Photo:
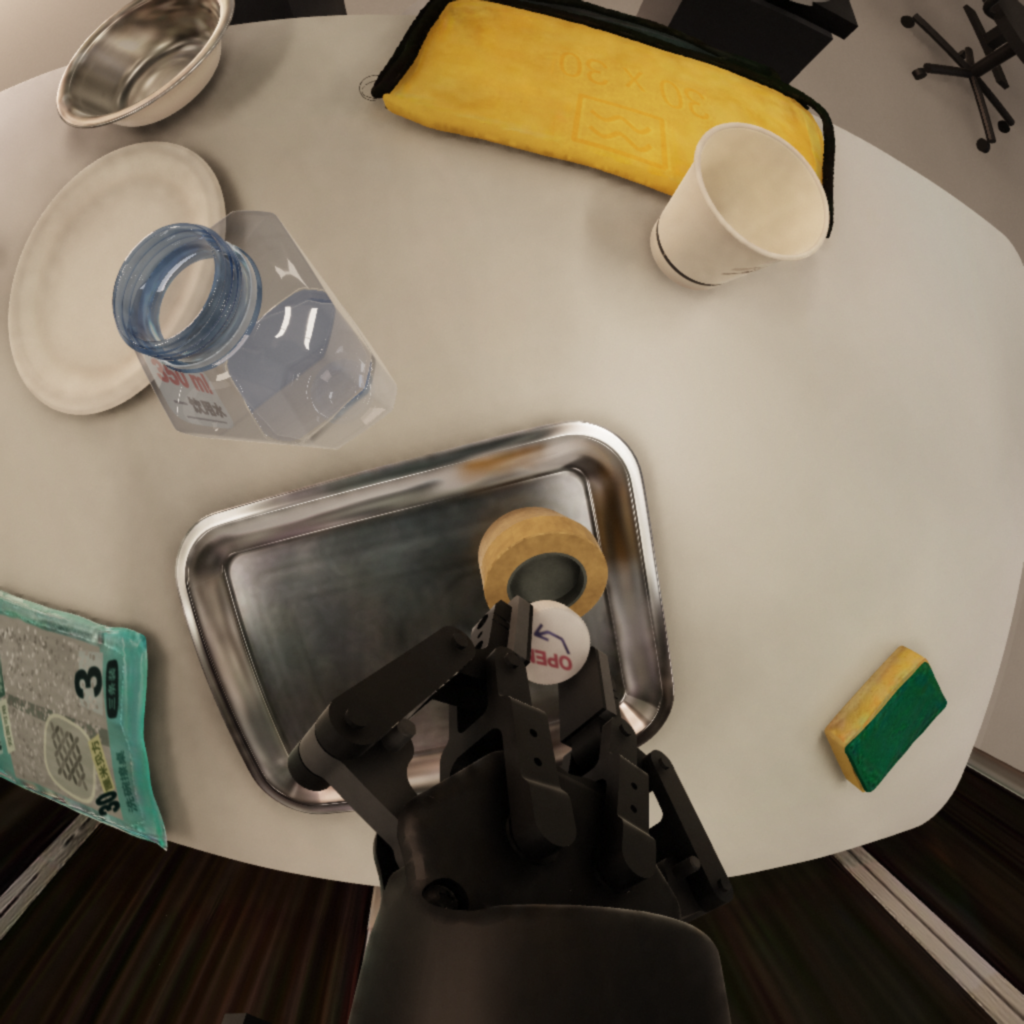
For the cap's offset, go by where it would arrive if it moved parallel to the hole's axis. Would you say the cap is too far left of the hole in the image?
Yes
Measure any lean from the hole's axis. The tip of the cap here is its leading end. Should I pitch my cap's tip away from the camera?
No.
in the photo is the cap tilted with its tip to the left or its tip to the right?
left
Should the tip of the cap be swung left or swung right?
It should be swung right.
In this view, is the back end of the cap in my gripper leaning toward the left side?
No
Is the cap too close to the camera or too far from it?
Too close
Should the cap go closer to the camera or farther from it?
Farther
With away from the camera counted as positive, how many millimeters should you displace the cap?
3 mm
